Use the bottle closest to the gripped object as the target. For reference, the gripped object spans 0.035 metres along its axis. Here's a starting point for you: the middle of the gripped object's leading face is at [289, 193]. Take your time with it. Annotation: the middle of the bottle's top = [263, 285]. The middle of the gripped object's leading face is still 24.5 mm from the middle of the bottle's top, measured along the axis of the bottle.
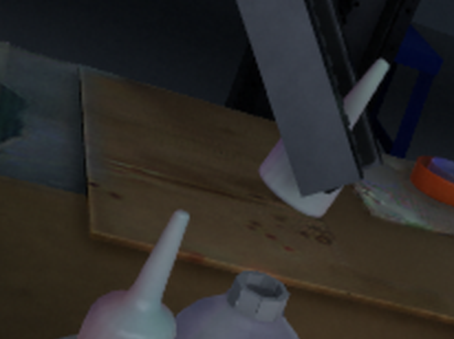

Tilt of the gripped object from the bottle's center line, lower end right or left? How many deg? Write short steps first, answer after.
Lower end at [289, 193]
30 mm back along its center line: [371, 81]
If it were straight, that would be at [343, 64]
The difference has a component of 32.8 px right
At about 5.03 px/mm, that's 32.8 / 5.03 = 6.5 mm
Its top leans asin(6.5 / 30) = 13° that way, so its lower end points left
=> Left, 13 deg
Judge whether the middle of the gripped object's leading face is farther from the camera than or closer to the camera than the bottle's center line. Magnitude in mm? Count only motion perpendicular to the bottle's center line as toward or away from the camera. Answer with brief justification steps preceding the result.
Lower end at [289, 193], bottle at [263, 285]
Gap along the axis ≈ 24.5 mm
Pushed straight on, it lands at [250, 289]
Its miss has a component of 8.6 px closer to the camera
Scale that way ≈ 2.04 px/mm
Offset = 8.6 / 2.04 = 4.2 mm
=> Closer, 4.2 mm
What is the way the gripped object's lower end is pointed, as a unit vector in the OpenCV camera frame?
[-0.57, 0.72, 0.39]
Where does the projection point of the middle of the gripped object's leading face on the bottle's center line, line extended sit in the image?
[302, 191]
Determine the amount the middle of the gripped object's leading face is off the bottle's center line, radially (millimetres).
4.8 mm
